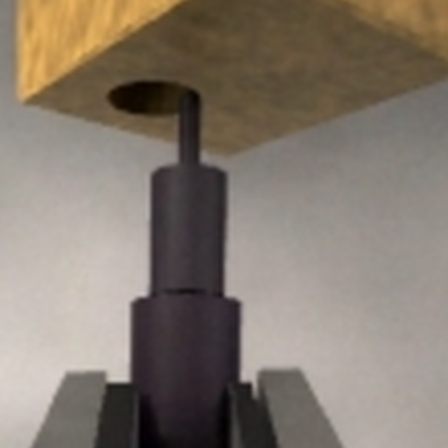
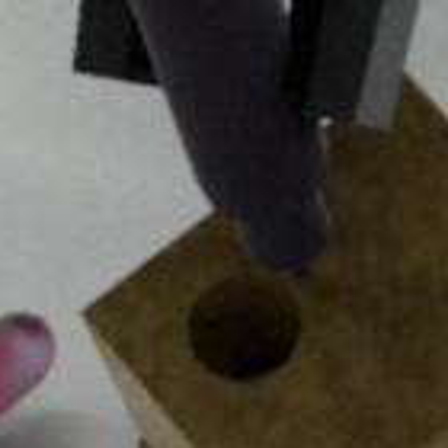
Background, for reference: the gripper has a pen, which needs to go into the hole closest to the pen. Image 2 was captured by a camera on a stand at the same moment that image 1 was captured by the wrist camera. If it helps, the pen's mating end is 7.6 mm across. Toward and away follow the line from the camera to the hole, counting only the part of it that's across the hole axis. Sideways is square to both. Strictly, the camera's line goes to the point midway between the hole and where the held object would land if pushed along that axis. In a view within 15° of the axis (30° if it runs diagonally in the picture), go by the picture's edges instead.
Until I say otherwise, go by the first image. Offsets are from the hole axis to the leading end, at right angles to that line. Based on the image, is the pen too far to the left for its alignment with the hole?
No
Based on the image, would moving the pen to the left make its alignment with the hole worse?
No
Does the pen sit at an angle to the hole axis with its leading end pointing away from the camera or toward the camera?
Away
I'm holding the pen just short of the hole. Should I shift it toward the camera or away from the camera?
I should shift it away from the camera.
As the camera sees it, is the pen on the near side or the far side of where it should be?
the near side
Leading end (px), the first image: (190, 90)
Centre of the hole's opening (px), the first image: (154, 99)
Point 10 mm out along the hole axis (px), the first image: (152, 198)
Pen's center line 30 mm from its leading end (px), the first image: (184, 397)
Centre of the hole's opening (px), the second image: (244, 327)
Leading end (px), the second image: (300, 273)
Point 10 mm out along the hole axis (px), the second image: (223, 278)
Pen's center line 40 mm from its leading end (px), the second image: (223, 49)
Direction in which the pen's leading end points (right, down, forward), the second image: [0.14, 0.42, 0.90]
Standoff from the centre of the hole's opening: 1.0 mm
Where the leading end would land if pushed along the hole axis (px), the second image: (302, 278)
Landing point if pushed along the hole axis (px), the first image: (190, 79)
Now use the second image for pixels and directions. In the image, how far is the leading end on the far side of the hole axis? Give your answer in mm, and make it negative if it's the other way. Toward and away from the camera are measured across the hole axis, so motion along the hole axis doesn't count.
2.1
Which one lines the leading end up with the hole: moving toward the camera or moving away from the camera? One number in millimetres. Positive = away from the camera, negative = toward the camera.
-2.1
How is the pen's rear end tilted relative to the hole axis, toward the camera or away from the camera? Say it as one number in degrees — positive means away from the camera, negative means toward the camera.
1
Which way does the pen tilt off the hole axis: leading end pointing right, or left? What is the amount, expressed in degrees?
Left, 1°
